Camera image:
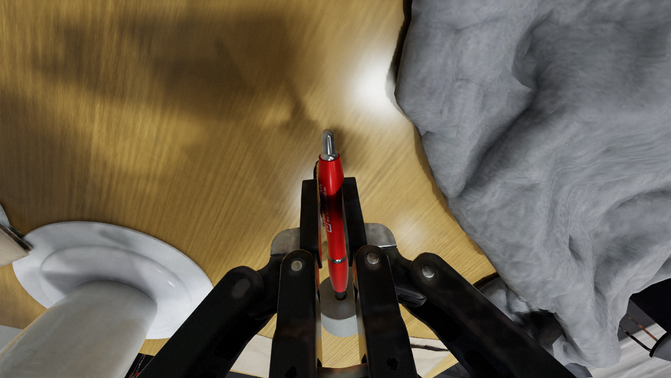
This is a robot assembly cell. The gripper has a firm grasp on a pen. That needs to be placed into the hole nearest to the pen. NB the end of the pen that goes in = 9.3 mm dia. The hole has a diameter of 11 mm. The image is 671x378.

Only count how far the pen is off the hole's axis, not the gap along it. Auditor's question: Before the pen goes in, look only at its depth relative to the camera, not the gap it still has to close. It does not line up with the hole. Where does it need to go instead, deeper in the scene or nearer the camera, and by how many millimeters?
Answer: Deeper in the scene, 5 mm

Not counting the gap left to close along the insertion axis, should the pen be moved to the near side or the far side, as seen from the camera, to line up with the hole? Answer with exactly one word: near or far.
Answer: far

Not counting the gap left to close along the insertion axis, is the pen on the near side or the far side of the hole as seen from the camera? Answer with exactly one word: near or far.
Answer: near

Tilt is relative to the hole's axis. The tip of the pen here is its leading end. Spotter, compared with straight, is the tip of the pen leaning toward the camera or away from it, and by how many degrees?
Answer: Away from the camera, 8°

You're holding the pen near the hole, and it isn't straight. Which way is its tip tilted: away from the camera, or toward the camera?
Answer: away

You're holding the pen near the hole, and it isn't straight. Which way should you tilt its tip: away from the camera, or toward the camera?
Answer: toward

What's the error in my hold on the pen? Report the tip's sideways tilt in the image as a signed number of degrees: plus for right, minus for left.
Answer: -3°

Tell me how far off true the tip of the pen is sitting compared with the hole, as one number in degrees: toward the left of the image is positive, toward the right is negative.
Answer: 3°
